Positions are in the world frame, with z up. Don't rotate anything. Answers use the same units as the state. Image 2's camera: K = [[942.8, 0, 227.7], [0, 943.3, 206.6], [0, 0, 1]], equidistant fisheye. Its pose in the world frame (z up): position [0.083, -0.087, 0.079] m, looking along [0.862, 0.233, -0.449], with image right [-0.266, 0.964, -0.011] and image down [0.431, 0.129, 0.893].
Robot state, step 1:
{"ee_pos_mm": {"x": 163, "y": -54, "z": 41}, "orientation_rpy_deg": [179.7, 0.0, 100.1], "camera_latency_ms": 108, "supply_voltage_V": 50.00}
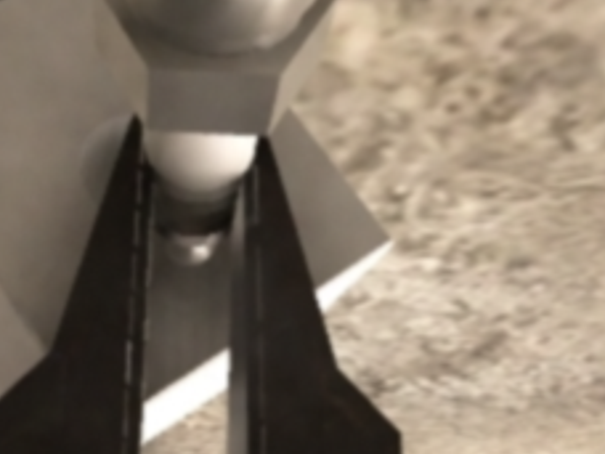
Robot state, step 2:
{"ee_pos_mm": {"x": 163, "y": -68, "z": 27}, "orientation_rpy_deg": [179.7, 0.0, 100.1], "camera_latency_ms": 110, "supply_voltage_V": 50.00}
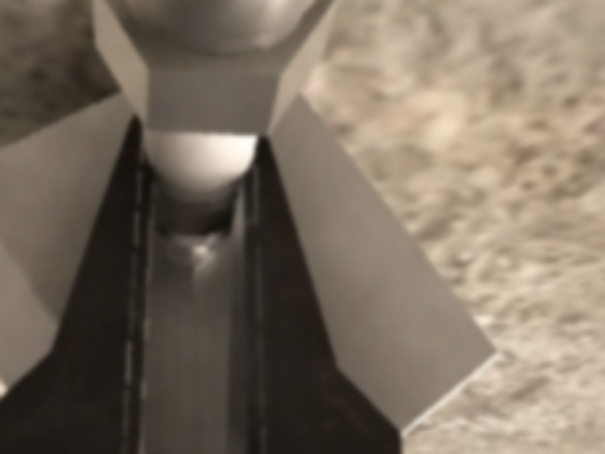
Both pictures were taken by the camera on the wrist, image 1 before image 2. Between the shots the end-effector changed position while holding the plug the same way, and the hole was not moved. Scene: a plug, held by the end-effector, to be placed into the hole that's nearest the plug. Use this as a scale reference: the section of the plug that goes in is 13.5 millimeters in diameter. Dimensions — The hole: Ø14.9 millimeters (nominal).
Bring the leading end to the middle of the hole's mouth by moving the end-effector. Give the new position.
{"x": 166, "y": -59, "z": 30}
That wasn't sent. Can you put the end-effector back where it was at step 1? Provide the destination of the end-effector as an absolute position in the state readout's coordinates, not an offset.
{"x": 163, "y": -54, "z": 41}
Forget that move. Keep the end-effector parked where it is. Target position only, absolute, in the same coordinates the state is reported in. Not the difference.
{"x": 163, "y": -68, "z": 27}
